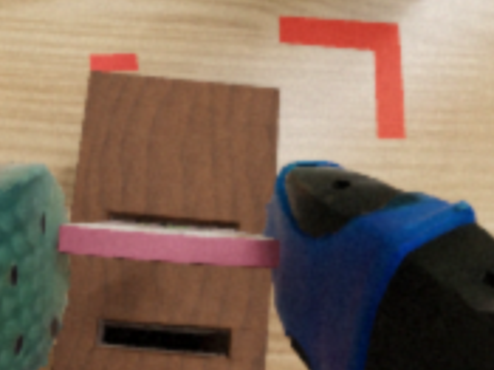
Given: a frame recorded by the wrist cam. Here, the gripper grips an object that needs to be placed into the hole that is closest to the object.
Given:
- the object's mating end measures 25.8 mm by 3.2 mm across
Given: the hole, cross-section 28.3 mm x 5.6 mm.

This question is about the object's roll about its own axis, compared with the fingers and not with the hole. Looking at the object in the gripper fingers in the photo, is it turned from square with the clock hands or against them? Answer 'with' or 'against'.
with

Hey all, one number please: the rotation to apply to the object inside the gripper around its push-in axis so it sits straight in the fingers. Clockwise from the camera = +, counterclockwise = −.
-6°

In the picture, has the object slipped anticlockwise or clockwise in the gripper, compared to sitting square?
clockwise

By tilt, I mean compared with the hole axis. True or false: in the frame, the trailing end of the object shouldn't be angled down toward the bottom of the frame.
True

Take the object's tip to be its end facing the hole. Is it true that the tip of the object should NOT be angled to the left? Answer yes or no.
no

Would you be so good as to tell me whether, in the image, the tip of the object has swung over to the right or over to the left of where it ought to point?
It has swung 4° over to the right.
